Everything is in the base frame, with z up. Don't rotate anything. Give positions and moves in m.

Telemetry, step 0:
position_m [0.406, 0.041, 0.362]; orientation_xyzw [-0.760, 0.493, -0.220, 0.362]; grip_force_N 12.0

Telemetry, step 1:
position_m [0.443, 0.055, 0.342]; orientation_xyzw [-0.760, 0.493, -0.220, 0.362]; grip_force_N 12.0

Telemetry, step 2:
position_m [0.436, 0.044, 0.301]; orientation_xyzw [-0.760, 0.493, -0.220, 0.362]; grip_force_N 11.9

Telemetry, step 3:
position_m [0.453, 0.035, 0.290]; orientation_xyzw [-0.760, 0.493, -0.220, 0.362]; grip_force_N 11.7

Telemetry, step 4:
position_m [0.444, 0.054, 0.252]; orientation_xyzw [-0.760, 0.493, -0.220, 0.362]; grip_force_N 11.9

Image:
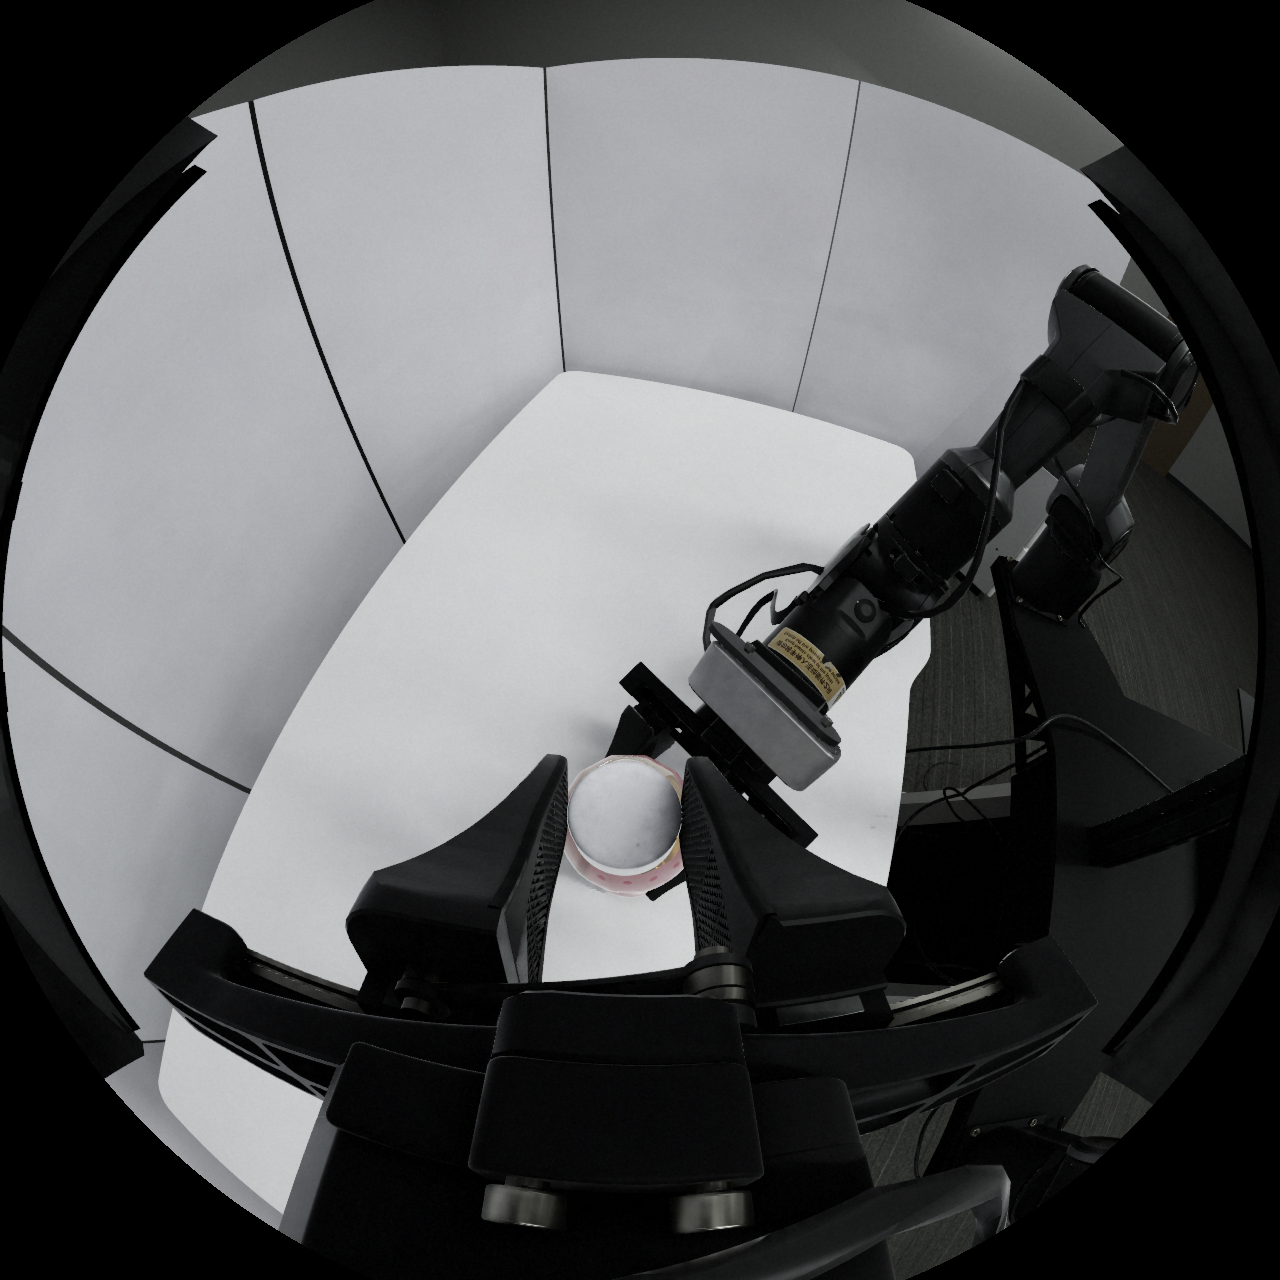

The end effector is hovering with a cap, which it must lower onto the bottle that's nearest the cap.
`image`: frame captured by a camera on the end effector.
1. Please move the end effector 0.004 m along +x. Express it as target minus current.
[0.004, 0.000, 0.000]
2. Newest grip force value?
11.9 N
